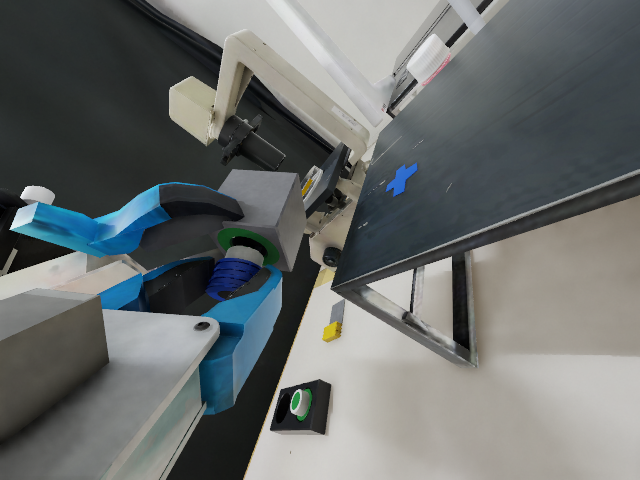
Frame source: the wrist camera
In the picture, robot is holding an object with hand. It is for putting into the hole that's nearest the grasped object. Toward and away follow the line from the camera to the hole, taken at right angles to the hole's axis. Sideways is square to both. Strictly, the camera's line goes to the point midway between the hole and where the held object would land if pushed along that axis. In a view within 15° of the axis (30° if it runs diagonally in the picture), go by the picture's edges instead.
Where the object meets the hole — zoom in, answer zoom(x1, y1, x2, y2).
zoom(190, 200, 290, 300)
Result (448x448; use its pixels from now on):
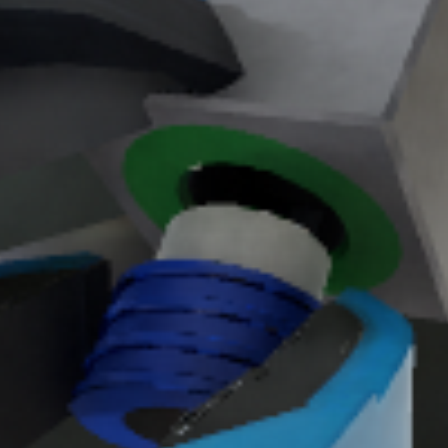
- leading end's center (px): (251, 245)
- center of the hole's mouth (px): (263, 217)
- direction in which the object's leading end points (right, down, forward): [0.08, -0.82, 0.57]
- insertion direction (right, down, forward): [0.18, -0.79, 0.59]
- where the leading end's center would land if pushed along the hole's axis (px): (264, 217)
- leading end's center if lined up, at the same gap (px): (250, 245)
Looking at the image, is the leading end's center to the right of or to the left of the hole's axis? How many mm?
0 mm
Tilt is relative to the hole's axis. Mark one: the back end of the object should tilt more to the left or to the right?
left
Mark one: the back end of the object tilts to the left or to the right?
right
